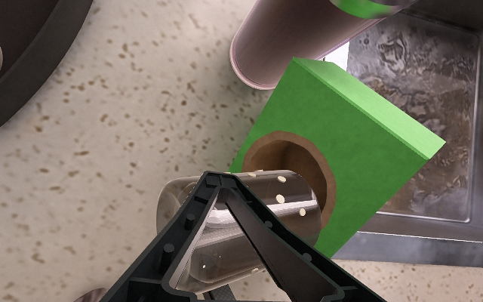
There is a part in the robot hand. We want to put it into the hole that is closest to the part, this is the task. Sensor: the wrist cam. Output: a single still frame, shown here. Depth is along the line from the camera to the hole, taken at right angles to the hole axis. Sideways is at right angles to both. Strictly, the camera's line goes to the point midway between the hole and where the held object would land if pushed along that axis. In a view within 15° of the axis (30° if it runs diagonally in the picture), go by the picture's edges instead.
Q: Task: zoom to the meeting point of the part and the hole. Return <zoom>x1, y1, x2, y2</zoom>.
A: <zoom>160, 62, 400, 302</zoom>
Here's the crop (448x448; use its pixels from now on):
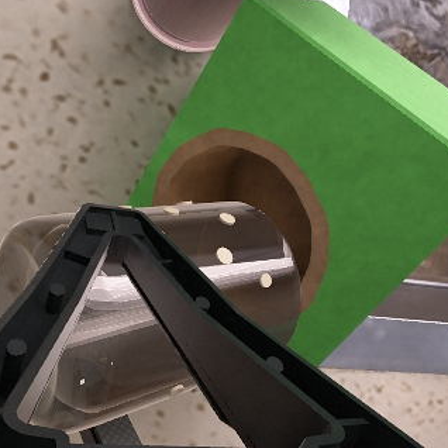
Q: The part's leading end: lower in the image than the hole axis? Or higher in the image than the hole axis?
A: lower
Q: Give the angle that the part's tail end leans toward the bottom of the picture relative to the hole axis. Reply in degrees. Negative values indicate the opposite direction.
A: -13
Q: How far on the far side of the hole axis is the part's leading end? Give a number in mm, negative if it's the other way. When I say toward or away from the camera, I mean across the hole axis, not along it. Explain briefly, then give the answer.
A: Leading end at (243, 279), hole at (230, 230)
Gap along the axis ≈ 10.5 mm
Pushed straight in, it lands at (262, 268)
Its miss has a component of 9.4 px nearer to the camera
Scale that way ≈ 2.85 px/mm
Offset = 9.4 / 2.85 = 3.3 mm
Answer: -3.3
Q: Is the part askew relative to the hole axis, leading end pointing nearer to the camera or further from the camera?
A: nearer
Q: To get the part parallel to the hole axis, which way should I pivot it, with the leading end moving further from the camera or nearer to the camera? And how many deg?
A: further, 13°
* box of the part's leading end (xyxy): [195, 202, 303, 359]
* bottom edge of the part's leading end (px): (270, 358)
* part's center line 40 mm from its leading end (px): (116, 307)
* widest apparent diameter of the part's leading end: 162 px
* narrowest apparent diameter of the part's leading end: 103 px
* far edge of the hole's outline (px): (174, 262)
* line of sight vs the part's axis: 50°
